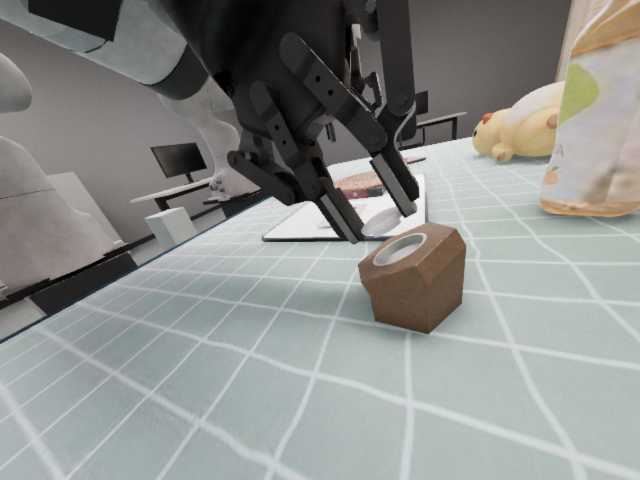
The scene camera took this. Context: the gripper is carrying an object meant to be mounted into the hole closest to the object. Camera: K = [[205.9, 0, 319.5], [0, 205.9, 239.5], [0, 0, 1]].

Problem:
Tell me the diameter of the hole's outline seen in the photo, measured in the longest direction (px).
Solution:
54

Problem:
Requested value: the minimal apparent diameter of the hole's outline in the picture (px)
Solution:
17

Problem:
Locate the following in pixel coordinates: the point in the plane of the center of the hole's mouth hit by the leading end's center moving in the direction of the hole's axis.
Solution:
(400, 249)

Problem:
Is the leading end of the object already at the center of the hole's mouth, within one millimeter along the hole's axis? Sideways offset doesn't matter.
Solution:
no

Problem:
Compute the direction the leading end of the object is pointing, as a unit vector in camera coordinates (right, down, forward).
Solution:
[0.56, 0.83, 0.08]

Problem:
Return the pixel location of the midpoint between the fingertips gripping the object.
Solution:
(378, 216)

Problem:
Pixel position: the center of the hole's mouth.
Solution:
(398, 248)

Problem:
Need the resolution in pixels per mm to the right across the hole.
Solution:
1.6

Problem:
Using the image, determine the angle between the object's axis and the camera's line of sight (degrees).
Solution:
78

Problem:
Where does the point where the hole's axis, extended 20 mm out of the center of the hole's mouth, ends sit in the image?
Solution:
(381, 223)

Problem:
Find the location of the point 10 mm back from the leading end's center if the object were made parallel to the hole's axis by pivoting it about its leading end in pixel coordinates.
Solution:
(378, 215)

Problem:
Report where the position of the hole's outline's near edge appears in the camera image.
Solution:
(403, 256)

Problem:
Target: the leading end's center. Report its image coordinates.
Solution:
(387, 228)

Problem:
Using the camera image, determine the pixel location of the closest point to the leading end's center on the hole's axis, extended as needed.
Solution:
(385, 228)

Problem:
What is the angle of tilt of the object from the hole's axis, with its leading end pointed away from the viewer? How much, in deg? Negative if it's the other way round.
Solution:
-1

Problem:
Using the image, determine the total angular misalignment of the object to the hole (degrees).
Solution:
1
